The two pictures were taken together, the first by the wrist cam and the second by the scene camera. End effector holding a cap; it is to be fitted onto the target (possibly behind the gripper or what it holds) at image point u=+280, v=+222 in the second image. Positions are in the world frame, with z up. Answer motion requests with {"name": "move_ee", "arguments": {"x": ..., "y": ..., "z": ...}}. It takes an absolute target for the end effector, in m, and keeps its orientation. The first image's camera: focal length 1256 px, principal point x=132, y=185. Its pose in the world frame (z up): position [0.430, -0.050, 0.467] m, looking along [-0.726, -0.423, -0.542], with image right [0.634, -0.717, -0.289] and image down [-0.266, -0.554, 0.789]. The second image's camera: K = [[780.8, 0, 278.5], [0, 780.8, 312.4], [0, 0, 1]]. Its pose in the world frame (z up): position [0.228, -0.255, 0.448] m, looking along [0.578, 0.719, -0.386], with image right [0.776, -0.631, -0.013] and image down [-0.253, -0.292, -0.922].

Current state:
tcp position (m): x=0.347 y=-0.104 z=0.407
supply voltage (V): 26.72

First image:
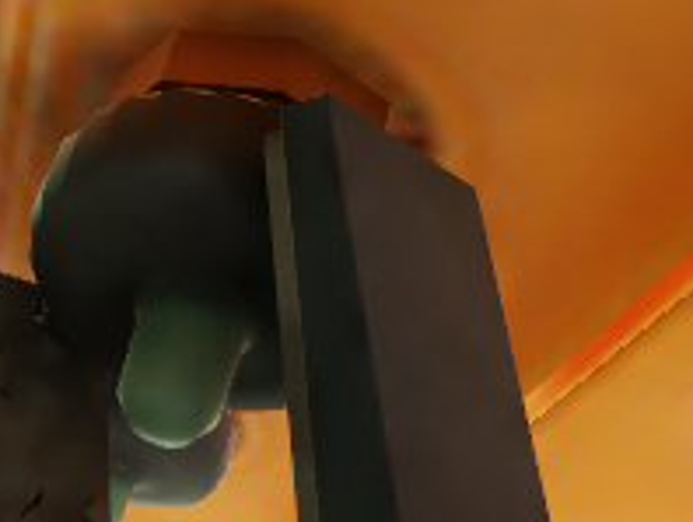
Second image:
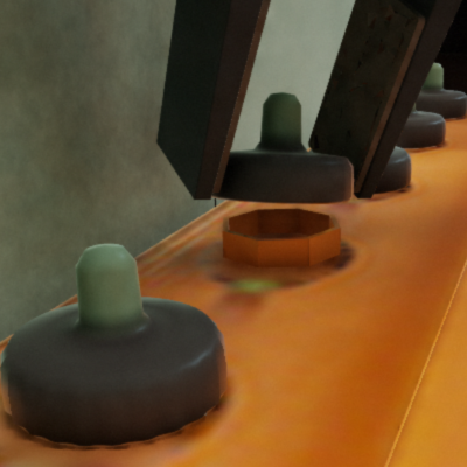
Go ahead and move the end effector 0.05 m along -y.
{"name": "move_ee", "arguments": {"x": 0.347, "y": -0.154, "z": 0.407}}
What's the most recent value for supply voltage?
26.72 V
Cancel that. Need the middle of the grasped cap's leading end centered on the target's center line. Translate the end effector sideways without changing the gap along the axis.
{"name": "move_ee", "arguments": {"x": 0.347, "y": -0.104, "z": 0.407}}
